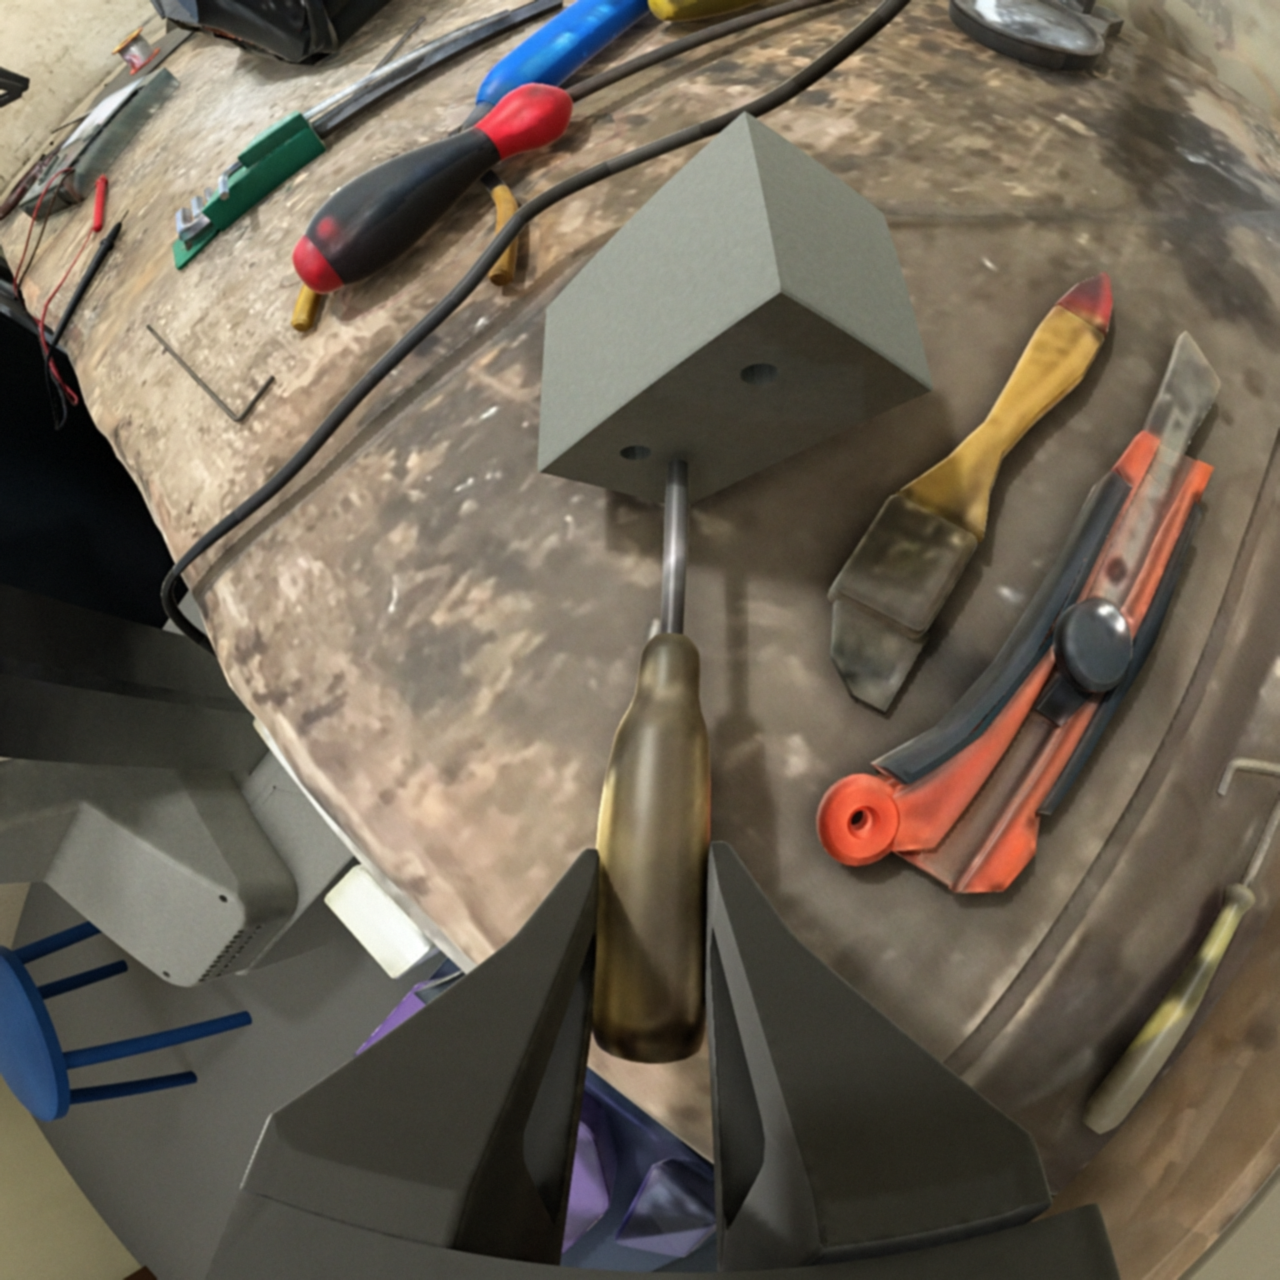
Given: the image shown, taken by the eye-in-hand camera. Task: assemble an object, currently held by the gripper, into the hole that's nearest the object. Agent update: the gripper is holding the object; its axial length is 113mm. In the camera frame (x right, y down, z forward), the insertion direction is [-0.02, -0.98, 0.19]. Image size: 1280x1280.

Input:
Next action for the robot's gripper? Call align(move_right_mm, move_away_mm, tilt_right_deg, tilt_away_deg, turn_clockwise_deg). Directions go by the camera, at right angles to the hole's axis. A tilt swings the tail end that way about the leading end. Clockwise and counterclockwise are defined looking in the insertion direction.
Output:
align(-8.5, -2.9, 3, 6, 0)
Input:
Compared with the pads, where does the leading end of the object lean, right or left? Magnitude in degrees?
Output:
0°
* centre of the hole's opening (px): [635, 452]
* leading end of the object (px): [678, 461]
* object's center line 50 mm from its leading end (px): [671, 704]
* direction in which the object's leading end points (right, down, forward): [0.04, -0.96, 0.28]
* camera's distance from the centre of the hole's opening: 13.3 cm
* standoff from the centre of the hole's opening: 0.8 mm
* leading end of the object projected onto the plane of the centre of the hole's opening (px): [677, 458]
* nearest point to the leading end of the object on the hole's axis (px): [635, 456]
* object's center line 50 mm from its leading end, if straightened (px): [686, 708]
